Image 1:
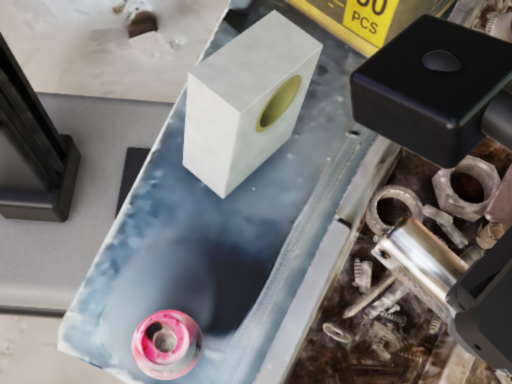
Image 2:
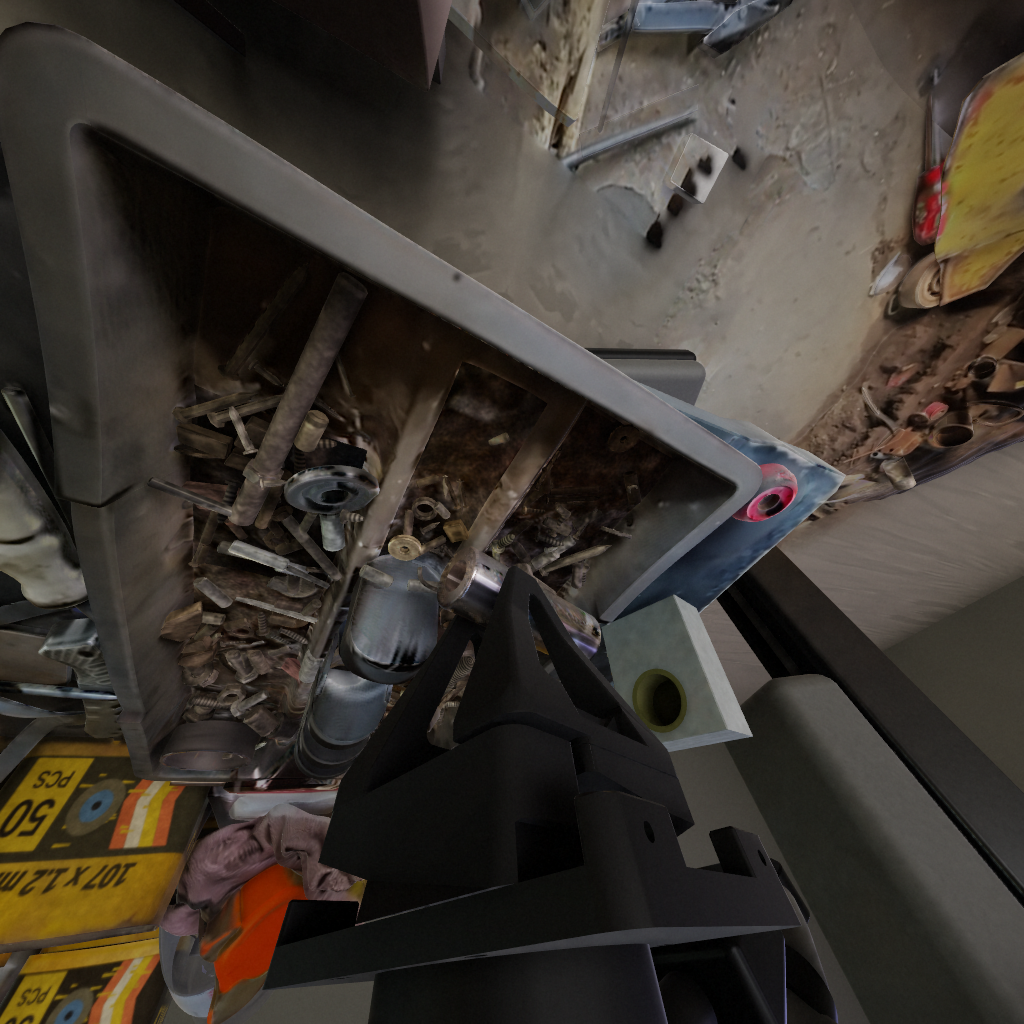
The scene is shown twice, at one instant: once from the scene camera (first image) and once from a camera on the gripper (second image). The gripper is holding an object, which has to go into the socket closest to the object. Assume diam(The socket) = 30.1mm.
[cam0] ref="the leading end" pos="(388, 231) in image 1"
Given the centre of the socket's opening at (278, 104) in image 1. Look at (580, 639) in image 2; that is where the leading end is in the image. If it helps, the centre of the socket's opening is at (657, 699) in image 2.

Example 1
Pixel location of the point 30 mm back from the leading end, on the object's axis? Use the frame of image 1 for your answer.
(436, 273)
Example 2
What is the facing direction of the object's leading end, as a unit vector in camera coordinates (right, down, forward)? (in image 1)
[-0.72, -0.67, 0.20]
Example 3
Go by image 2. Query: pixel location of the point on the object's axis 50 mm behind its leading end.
(511, 605)
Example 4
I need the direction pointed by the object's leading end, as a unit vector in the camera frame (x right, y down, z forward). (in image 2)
[0.73, 0.49, 0.48]
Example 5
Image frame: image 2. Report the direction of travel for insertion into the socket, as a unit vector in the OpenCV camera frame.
[0.75, 0.44, 0.49]
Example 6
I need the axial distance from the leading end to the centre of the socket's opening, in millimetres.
84.4 mm
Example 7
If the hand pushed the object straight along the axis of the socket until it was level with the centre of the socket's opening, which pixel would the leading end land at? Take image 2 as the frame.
(665, 672)
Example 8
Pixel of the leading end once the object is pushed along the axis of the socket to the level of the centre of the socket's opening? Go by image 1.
(261, 130)
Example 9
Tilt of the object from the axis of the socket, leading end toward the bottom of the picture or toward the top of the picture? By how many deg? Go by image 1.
Up, 3°
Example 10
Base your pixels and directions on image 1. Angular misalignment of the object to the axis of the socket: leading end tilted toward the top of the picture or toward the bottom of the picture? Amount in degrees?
Up, 3°
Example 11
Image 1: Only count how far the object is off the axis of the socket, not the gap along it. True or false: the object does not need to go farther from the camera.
True
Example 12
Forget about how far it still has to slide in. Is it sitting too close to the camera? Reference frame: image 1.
No
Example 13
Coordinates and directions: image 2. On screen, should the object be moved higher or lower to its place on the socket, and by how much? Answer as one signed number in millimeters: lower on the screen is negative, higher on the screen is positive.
-17.0 mm
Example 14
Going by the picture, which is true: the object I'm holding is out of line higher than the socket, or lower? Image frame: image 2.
higher
